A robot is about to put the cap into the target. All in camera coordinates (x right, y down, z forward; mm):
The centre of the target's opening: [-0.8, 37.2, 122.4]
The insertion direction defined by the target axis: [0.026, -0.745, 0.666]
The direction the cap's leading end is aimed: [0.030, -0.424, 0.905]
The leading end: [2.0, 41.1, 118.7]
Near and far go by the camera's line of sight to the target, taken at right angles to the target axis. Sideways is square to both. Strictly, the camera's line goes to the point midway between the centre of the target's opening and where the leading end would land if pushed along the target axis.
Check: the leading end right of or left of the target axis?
right

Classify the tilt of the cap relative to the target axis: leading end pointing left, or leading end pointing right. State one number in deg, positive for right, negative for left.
0.5

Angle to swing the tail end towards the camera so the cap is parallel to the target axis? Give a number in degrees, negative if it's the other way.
-23.1
